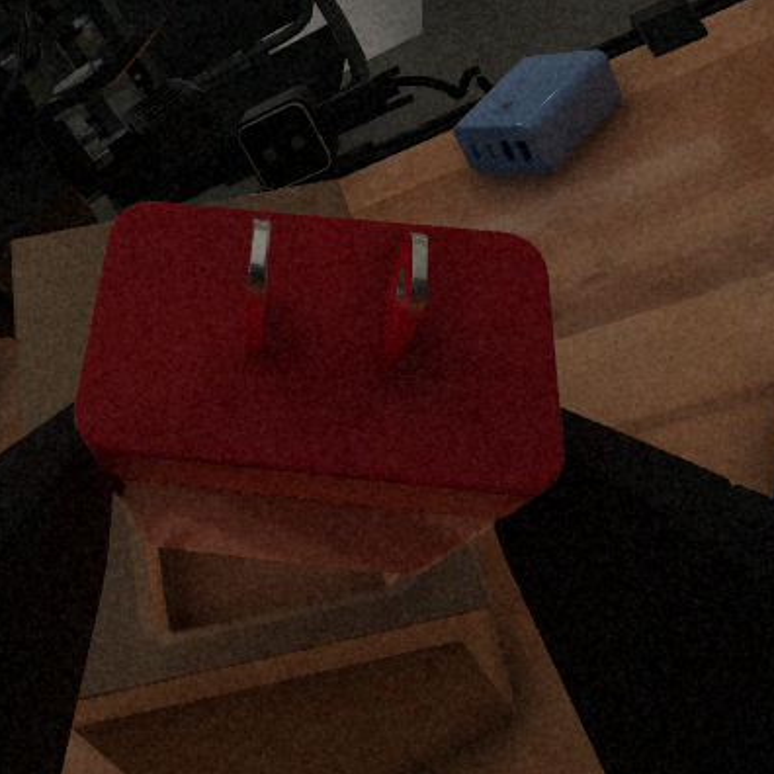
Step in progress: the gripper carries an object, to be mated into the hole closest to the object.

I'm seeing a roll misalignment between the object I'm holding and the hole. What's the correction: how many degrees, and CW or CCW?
17° CCW

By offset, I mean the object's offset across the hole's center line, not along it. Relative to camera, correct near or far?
Far

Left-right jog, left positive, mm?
4.2 mm

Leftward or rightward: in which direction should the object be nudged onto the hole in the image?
Leftward

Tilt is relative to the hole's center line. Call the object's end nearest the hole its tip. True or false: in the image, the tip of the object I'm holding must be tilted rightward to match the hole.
True

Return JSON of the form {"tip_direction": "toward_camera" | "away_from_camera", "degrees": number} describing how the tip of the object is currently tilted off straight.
{"tip_direction": "away_from_camera", "degrees": 6}
